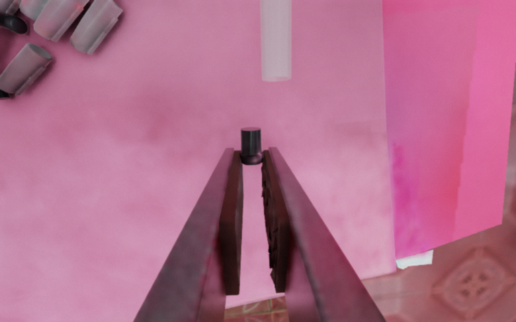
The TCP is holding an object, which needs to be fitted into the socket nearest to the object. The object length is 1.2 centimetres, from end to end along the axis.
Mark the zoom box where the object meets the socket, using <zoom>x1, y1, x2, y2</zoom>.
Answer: <zoom>190, 70, 310, 190</zoom>
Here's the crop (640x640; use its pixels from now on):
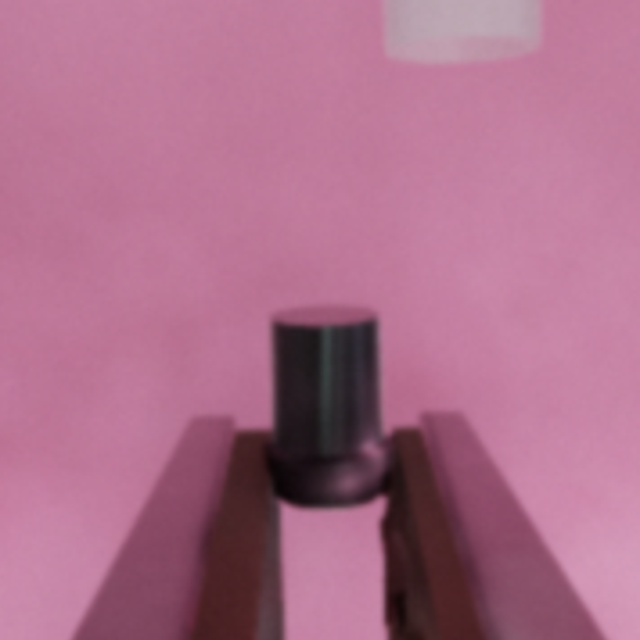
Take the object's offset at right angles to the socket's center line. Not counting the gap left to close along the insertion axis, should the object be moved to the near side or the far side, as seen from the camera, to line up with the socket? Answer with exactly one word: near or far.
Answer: far
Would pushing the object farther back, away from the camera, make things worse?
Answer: No
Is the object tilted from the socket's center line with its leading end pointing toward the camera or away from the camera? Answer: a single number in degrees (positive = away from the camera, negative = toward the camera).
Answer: -6
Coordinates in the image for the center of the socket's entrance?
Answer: (462, 49)
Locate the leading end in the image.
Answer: (324, 315)
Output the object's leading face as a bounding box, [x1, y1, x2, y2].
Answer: [268, 305, 380, 326]
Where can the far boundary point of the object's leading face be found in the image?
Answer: (327, 305)
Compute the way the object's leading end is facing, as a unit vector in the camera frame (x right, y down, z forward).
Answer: [-0.02, -0.94, -0.34]
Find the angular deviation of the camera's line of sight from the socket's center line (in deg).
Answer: 81
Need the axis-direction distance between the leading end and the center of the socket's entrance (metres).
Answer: 0.0158
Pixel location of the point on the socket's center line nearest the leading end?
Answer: (465, 307)
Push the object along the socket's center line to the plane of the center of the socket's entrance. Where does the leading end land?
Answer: (312, 49)
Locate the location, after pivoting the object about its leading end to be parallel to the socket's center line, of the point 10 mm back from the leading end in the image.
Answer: (331, 468)
